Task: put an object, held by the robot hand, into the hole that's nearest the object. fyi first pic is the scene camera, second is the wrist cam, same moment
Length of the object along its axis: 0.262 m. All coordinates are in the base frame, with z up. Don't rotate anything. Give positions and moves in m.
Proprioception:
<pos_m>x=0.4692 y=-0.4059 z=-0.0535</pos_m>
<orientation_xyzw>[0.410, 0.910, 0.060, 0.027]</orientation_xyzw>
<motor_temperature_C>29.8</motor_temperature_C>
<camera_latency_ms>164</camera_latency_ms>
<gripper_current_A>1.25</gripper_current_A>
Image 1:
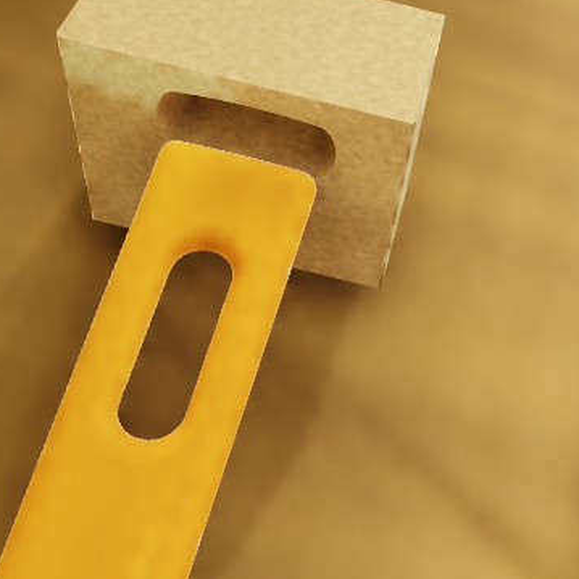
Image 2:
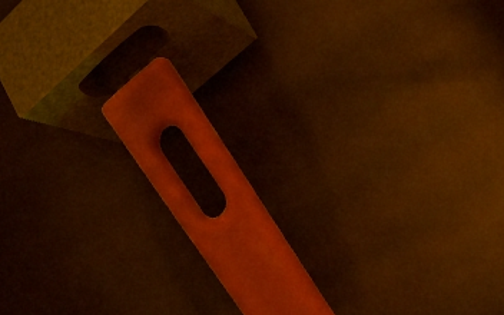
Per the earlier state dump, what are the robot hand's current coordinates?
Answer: x=0.4692 y=-0.4059 z=-0.0535
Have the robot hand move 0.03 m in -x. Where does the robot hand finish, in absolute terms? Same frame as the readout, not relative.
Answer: x=0.4392 y=-0.4059 z=-0.0535
